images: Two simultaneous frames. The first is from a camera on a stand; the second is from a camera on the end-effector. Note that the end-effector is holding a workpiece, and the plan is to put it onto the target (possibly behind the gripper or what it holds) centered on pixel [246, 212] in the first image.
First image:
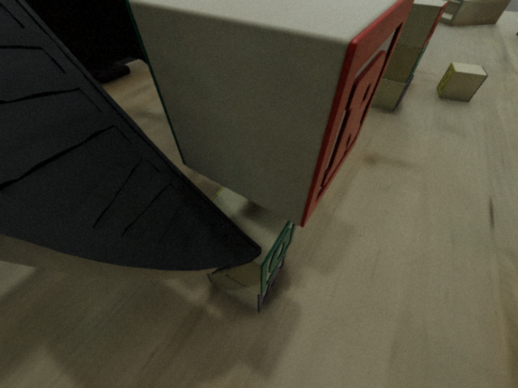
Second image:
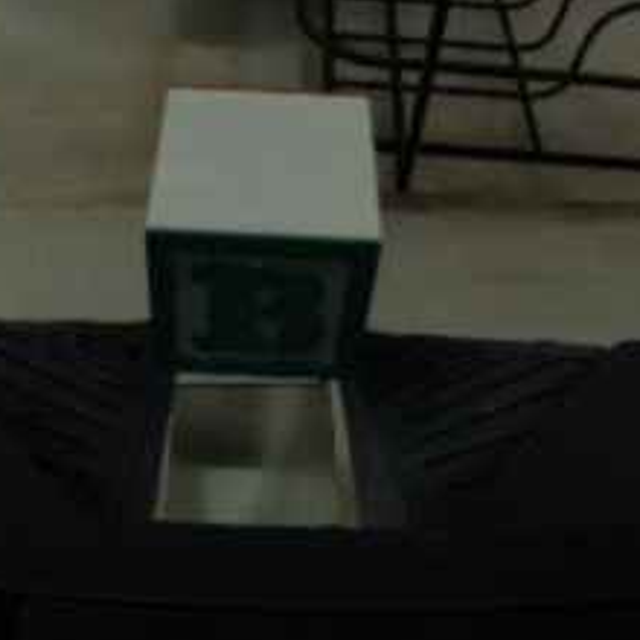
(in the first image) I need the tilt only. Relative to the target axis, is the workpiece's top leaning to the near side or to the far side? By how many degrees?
Near side, 2°
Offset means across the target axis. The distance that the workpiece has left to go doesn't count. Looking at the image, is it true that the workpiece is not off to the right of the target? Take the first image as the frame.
No
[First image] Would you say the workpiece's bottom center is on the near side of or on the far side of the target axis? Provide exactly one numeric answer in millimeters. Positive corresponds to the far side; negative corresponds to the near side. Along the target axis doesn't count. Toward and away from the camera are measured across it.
-5.5
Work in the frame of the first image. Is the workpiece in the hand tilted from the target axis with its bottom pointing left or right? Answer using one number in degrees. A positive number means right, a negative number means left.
0
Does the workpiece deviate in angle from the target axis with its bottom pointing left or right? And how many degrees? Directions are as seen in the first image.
0°
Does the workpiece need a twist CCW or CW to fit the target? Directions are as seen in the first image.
It needs a 3° twist CCW.
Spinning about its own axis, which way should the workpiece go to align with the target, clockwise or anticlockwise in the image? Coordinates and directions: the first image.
It should go anticlockwise.
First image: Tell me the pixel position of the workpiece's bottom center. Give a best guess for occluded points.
[273, 154]
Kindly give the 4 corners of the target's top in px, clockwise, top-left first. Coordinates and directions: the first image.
[235, 173], [302, 201], [262, 267], [186, 224]
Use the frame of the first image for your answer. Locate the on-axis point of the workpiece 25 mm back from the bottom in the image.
[281, 27]
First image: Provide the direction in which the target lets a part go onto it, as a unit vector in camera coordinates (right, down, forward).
[0.00, 0.65, 0.76]
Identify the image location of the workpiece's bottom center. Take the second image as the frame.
[258, 298]
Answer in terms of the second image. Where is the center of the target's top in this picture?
[252, 453]
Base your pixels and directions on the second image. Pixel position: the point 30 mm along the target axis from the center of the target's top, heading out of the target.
[254, 351]
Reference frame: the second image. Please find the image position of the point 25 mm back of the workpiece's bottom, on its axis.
[265, 178]
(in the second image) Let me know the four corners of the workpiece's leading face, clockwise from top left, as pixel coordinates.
[173, 224], [348, 233], [355, 381], [154, 371]
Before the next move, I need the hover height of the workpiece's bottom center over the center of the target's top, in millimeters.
31.0 mm
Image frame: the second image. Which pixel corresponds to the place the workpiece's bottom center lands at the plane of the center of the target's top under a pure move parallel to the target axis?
[255, 407]
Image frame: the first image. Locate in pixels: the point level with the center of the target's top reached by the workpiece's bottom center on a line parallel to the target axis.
[268, 225]
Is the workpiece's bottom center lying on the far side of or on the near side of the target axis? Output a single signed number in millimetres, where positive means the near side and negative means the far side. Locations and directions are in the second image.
-9.5
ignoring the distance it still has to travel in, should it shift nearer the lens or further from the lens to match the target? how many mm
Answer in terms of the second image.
nearer the lens, 9.5 mm
